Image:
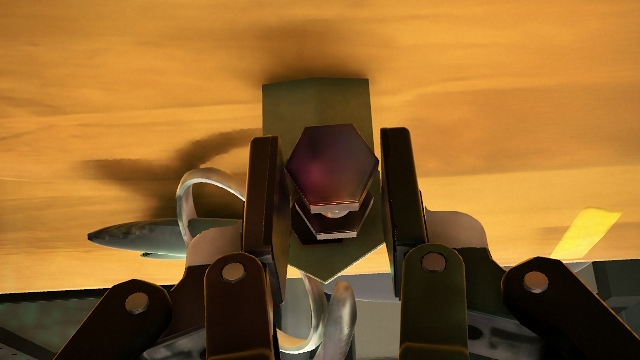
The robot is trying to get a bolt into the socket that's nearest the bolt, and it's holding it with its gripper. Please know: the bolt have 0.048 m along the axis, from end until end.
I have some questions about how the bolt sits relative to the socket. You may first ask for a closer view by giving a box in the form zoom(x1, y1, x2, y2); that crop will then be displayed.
zoom(210, 110, 410, 310)
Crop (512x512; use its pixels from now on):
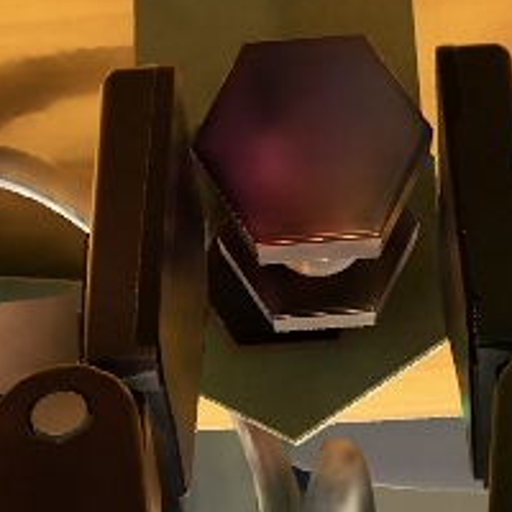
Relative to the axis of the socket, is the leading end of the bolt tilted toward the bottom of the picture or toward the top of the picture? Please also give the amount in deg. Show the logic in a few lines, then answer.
Leading end at x=319, y=247
30 mm back along its center line: x=314, y=184
If it were straight, that would be at x=317, y=212
The difference has a component of 28.4 px toward the top of the picture
At about 9.73 px/mm, that's 28.4 / 9.73 = 2.9 mm
Its back end leans asin(2.9 / 30) = 6° that way, so its leading end points toward the bottom of the picture
Final answer: 6° down
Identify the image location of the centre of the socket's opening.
x=282, y=257
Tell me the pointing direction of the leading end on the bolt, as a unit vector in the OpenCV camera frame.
[0.04, 0.25, 0.97]
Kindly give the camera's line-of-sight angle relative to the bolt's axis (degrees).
12
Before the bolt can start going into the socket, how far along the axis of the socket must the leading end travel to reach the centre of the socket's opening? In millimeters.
Unclear from nearly end-on: about 0 to 7 mm. A side view would settle it.
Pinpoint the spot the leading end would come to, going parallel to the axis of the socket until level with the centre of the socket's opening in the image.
x=319, y=250
